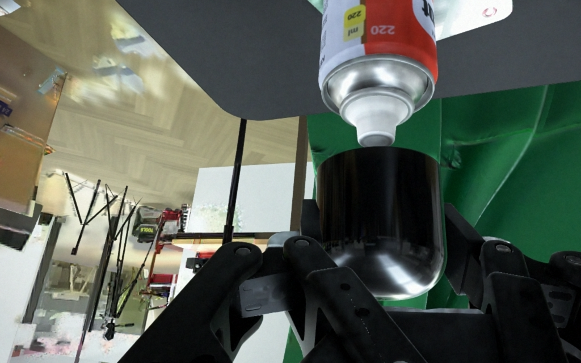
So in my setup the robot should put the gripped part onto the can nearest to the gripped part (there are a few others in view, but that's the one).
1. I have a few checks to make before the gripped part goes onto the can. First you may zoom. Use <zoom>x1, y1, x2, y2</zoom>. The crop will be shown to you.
<zoom>260, 60, 500, 300</zoom>
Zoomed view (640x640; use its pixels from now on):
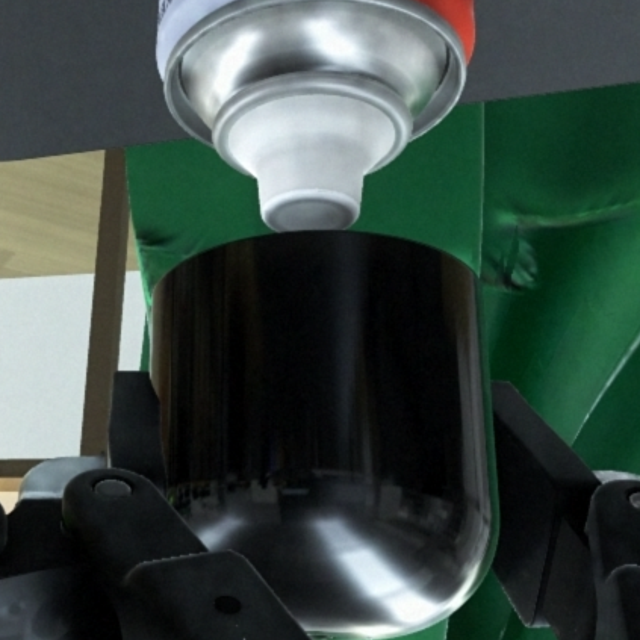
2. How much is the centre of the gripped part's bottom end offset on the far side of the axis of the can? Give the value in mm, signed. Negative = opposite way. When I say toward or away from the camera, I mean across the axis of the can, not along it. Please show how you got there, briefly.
Leading end at (311, 305), can at (309, 218)
Gap along the axis ≈ 10.9 mm
Pushed straight on, it lands at (311, 246)
Its miss has a component of 27.5 px further from the camera
Scale that way ≈ 2.67 px/mm
Offset = 27.5 / 2.67 = 10.3 mm
Answer: 10.3
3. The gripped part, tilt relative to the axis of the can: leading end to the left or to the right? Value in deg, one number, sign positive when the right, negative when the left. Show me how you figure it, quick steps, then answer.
Leading end at (311, 305)
50 mm back along its center line: (318, 614)
If it were straight, that would be at (311, 615)
The difference has a component of 6.4 px to the right
At about 6.94 px/mm, that's 6.4 / 6.94 = 0.9 mm
Its back end leans asin(0.9 / 50) = 1° that way, so its leading end points to the left
Answer: -1
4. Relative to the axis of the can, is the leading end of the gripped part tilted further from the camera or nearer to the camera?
Further
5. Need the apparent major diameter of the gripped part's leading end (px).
332
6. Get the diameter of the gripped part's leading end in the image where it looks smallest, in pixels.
133
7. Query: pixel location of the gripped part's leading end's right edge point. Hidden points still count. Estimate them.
(481, 301)
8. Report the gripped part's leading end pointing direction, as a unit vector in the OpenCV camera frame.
[0.07, -0.92, 0.39]
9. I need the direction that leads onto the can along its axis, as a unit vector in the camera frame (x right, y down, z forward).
[0.08, -0.93, 0.35]
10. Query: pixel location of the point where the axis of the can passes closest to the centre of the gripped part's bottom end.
(309, 280)
